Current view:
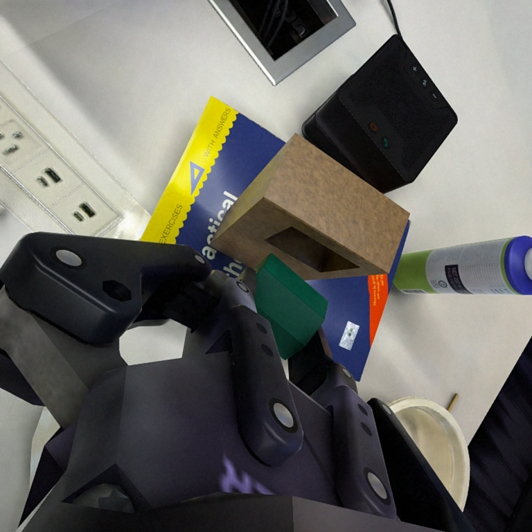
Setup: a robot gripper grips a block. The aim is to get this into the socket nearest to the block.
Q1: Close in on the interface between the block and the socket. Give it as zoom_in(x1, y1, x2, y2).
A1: zoom_in(240, 210, 400, 370)
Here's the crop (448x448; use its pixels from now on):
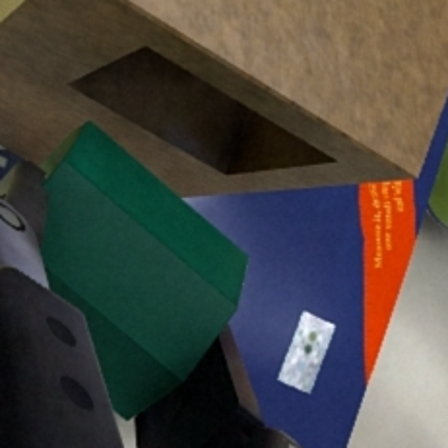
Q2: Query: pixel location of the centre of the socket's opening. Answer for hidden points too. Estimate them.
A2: (191, 120)
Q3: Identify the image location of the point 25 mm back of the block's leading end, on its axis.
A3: (78, 293)
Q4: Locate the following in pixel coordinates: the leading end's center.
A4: (158, 191)
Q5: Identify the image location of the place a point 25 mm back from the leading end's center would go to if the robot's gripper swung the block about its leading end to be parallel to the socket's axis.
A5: (107, 310)
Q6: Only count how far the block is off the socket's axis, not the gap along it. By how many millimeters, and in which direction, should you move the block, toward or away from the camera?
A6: 3.6 mm toward the camera
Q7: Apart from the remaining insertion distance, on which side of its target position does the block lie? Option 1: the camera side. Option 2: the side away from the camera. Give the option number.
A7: 2
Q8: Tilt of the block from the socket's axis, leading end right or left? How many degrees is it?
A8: Right, 14°
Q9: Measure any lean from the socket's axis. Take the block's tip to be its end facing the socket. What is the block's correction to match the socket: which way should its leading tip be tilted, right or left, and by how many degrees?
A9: Left, 14 degrees
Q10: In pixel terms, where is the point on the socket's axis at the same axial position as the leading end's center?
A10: (162, 188)
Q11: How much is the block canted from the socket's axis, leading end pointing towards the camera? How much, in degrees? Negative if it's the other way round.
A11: 0
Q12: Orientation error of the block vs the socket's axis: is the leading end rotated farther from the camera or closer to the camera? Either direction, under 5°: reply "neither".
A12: neither
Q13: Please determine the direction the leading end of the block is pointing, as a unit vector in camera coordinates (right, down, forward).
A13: [0.62, -0.76, 0.20]
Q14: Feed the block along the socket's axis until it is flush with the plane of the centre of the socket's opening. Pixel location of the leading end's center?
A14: (187, 124)
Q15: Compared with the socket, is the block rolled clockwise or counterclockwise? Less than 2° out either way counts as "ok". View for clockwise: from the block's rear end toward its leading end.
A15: Counterclockwise
